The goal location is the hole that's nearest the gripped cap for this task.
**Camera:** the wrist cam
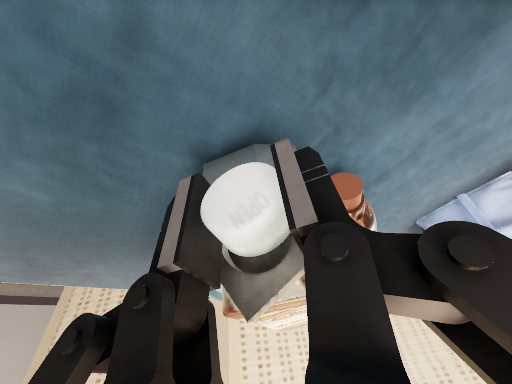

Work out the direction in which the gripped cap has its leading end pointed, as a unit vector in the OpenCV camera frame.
[0.40, 0.64, 0.66]

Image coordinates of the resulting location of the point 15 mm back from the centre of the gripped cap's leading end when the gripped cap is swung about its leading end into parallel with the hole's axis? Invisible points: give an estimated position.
[246, 204]

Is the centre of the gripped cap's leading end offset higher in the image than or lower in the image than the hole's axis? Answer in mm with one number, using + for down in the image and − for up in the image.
-3

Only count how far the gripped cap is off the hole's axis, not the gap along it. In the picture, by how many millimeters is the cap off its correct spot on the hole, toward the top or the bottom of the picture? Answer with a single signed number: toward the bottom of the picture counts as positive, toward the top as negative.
-3 mm

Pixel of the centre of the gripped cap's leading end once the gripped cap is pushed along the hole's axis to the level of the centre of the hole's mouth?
[262, 227]

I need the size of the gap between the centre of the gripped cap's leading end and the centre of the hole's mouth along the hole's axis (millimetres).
11 mm

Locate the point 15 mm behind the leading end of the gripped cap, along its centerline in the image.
[239, 194]

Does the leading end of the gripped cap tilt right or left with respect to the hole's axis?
Right

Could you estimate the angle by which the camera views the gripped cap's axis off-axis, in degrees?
42.4°

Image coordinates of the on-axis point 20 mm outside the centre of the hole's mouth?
[241, 219]

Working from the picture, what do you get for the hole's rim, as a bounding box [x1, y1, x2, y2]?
[219, 200, 292, 274]

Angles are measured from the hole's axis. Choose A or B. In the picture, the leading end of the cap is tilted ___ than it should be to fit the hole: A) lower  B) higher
A

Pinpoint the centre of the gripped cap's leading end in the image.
[257, 219]

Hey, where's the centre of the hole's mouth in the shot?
[254, 234]

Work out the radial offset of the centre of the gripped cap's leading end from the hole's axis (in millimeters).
5 mm
